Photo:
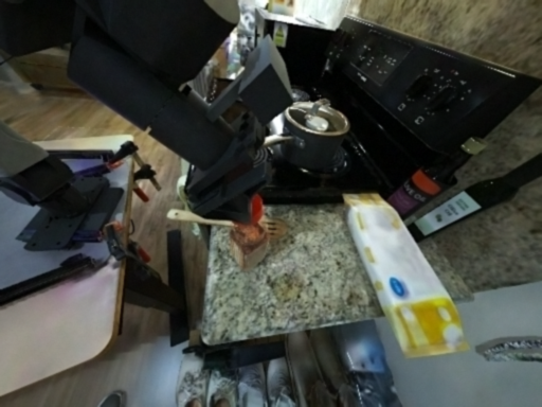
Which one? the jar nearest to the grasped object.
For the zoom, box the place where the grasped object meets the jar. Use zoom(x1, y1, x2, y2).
zoom(190, 140, 300, 250)
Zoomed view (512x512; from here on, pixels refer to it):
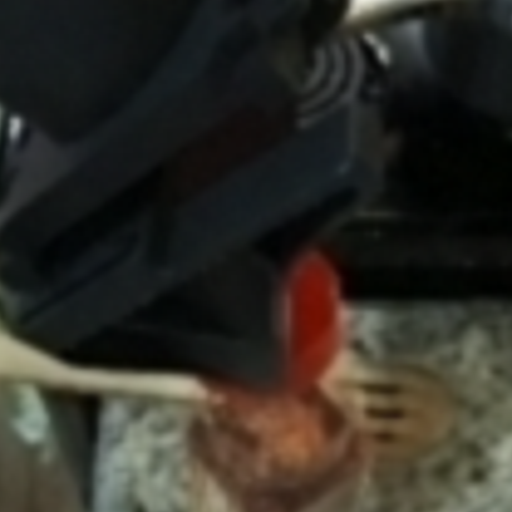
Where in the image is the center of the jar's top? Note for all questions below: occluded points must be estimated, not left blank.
(282, 388)
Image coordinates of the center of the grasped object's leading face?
(262, 332)
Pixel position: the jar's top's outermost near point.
(279, 457)
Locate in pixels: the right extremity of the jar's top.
(357, 390)
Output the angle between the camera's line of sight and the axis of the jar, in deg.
31
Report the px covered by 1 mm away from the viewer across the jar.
2.5
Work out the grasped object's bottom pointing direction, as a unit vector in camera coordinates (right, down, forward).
[0.02, 0.60, 0.80]
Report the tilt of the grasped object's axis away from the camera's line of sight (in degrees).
35
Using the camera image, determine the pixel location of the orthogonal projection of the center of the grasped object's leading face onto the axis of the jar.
(282, 380)
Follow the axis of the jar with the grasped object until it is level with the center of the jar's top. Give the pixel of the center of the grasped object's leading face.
(262, 339)
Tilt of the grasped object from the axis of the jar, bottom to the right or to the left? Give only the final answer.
Right
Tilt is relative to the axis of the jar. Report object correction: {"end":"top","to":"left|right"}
{"end":"top","to":"right"}
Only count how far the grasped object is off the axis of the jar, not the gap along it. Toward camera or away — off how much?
19.5 mm away from the camera.
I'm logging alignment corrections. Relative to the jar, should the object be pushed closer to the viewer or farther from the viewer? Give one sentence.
It should be pushed closer to the viewer.
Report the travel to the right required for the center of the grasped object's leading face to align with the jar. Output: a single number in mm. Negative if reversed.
7.5
